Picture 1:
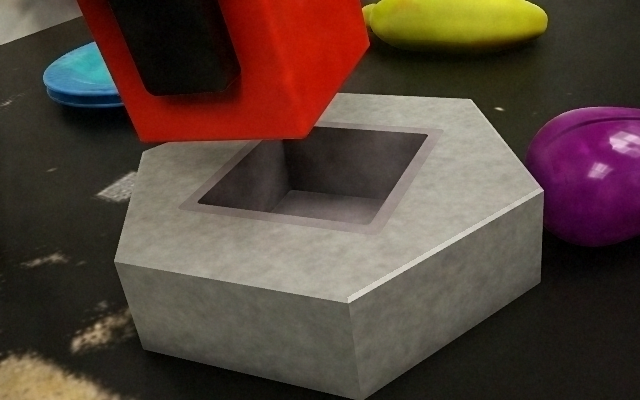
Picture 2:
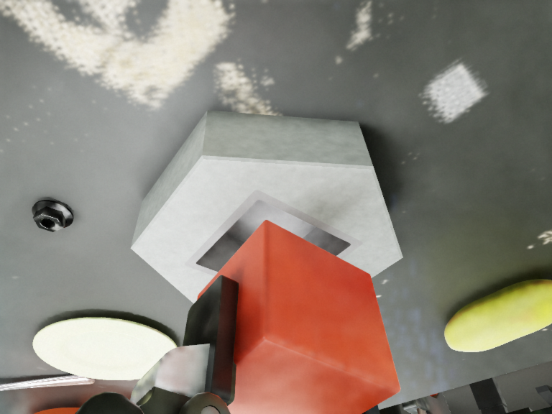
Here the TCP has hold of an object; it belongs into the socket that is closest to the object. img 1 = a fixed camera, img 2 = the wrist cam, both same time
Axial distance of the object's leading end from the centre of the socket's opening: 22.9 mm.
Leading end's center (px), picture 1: [260, 93]
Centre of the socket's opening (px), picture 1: [317, 167]
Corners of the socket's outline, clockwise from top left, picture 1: [195, 203], [279, 123], [429, 134], [369, 225]
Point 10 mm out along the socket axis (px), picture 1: [312, 133]
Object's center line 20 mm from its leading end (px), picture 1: [235, 20]
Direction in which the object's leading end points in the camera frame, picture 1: [0.25, 0.80, 0.54]
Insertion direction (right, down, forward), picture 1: [0.13, 0.86, 0.50]
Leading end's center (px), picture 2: [282, 284]
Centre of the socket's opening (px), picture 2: [272, 254]
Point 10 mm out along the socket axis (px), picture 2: [273, 273]
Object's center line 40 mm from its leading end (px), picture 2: [286, 388]
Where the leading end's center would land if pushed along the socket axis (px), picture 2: [279, 236]
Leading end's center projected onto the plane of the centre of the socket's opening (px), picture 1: [274, 171]
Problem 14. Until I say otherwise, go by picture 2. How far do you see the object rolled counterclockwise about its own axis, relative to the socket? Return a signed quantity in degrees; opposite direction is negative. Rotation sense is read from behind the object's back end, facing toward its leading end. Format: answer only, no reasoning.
1
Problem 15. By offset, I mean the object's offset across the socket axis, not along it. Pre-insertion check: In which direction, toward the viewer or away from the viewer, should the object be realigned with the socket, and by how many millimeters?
Away from the viewer, 11 mm
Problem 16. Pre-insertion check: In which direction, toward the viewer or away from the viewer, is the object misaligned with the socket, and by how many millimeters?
Toward the viewer, 11 mm
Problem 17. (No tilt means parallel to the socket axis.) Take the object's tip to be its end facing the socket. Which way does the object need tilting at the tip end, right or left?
Left
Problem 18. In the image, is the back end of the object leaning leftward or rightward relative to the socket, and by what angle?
Leftward, 2°
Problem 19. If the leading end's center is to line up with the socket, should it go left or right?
Left
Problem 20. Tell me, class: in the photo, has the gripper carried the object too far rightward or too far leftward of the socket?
It has carried it too far rightward.
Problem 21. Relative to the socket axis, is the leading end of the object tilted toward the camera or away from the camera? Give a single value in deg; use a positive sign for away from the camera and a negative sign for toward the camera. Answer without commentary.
8
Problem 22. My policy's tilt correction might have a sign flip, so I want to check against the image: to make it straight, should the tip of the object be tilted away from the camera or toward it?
The tip should be tilted toward the camera.
